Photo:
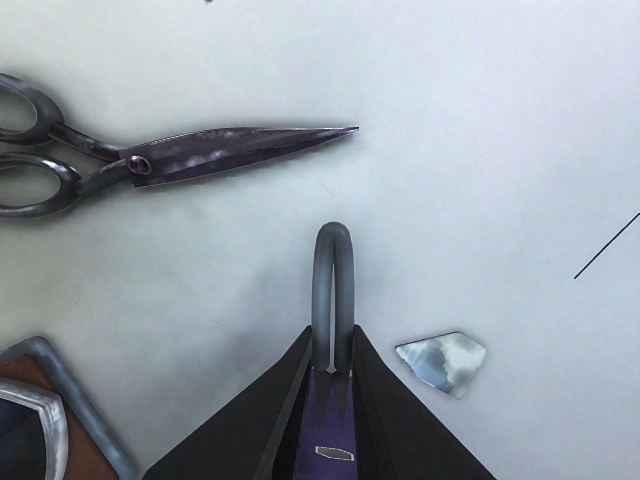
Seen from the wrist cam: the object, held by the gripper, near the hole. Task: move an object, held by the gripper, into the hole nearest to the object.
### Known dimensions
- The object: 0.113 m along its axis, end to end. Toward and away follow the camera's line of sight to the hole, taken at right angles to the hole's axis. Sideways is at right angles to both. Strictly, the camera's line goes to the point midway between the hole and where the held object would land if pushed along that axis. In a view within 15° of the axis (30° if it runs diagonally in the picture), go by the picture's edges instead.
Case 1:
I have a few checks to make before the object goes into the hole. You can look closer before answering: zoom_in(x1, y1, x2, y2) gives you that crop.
zoom_in(280, 320, 440, 480)
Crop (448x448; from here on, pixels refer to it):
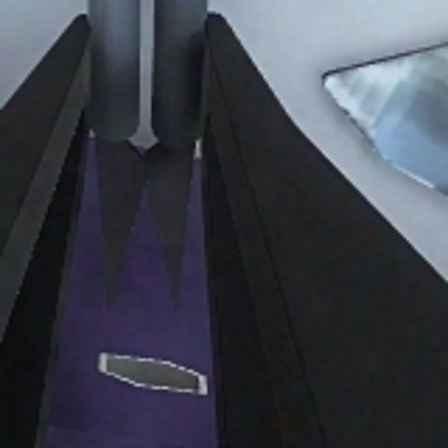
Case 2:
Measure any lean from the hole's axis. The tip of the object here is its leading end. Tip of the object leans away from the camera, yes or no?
Yes
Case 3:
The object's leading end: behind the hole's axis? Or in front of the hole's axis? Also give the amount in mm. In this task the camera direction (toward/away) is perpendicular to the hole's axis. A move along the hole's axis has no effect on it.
behind, 5 mm
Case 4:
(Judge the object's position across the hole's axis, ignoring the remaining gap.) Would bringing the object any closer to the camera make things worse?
No
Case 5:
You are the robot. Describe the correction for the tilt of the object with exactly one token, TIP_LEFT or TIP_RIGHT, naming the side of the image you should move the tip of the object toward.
TIP_LEFT
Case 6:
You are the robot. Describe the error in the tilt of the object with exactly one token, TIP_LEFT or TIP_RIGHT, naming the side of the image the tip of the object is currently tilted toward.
TIP_RIGHT
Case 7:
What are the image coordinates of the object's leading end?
(142, 313)
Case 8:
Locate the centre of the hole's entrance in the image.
(153, 373)
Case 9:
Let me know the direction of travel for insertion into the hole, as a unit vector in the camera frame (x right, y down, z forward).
[-0.26, 0.95, 0.20]
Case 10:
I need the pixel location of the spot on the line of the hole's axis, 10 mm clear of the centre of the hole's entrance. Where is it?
(168, 331)
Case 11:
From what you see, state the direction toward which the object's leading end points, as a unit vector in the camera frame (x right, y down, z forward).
[0.00, 0.98, 0.21]
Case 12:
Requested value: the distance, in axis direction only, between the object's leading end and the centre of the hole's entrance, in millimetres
5 mm
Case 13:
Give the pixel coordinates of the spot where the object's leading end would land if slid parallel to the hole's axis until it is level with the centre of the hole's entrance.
(135, 332)
